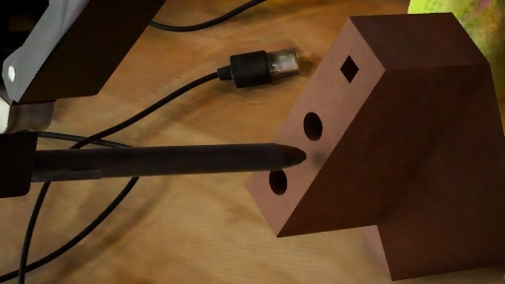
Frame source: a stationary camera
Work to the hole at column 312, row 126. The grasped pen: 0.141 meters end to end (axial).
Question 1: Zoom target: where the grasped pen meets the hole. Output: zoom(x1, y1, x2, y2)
zoom(210, 110, 350, 250)
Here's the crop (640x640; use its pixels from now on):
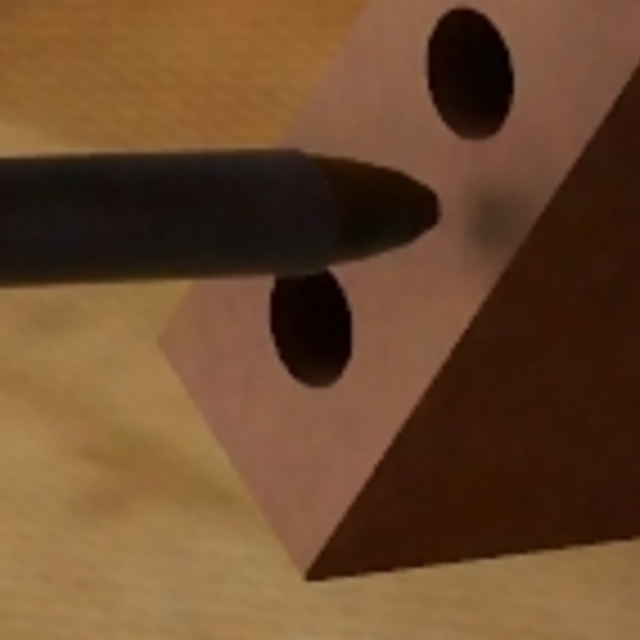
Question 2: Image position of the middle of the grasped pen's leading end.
(431, 207)
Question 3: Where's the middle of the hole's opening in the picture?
(469, 74)
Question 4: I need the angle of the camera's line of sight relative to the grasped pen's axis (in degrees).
53
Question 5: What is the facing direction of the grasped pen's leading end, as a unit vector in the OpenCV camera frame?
[0.82, -0.02, 0.57]
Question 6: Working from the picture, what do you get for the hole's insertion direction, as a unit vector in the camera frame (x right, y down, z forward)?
[0.78, -0.07, 0.62]
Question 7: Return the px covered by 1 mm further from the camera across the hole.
8.3
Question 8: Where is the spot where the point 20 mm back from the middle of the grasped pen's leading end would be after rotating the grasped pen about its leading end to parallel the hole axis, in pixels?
(229, 227)
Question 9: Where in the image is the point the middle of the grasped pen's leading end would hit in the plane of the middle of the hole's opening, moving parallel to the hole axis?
(460, 204)
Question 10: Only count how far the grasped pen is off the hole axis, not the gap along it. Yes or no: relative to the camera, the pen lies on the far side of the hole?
Yes
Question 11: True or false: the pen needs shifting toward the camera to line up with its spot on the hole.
True
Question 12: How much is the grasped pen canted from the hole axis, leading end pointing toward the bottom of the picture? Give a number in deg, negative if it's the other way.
3
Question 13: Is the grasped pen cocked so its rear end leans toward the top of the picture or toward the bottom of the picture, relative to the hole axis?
Up
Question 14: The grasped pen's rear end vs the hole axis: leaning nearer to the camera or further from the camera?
Further
